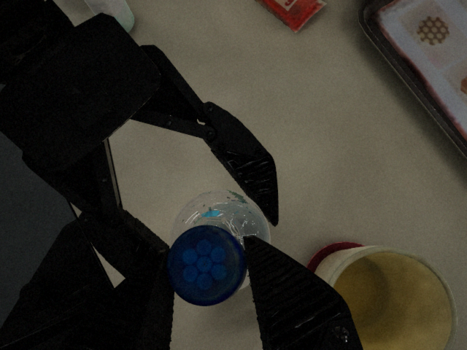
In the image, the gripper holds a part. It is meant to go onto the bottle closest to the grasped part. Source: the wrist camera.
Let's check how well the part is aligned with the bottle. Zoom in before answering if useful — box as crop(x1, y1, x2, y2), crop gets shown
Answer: crop(130, 210, 270, 350)
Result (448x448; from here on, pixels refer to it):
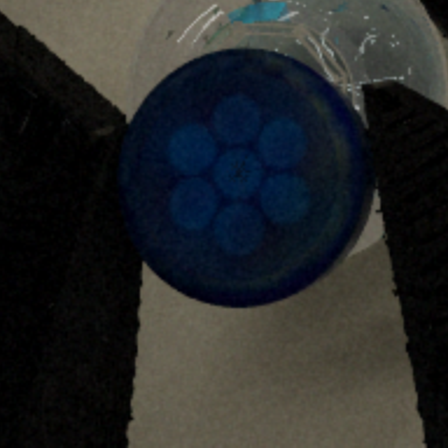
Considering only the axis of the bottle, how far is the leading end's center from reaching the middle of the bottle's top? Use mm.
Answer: Unclear from nearly end-on: probably 4 to 21 mm. A side view would settle it.
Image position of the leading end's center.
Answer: (259, 174)
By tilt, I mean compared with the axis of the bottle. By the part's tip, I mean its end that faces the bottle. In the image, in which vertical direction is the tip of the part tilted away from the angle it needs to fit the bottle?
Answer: Down
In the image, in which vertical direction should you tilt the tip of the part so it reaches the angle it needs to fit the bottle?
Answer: Up
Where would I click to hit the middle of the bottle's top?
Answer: (260, 104)
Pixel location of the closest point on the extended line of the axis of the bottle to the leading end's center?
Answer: (245, 106)
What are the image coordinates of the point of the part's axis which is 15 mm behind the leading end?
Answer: (240, 173)
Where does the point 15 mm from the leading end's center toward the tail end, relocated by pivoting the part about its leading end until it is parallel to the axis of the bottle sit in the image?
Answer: (242, 186)
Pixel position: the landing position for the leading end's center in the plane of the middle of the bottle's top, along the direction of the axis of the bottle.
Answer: (272, 165)
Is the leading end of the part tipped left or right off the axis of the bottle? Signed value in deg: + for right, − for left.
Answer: +1
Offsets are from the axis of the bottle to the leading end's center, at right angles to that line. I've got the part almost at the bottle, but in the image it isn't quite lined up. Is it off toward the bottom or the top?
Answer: bottom
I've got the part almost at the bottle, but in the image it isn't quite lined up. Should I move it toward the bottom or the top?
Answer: top
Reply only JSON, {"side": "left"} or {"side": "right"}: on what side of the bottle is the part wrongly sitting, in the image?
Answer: {"side": "right"}
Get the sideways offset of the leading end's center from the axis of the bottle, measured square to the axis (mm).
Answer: 9.1 mm
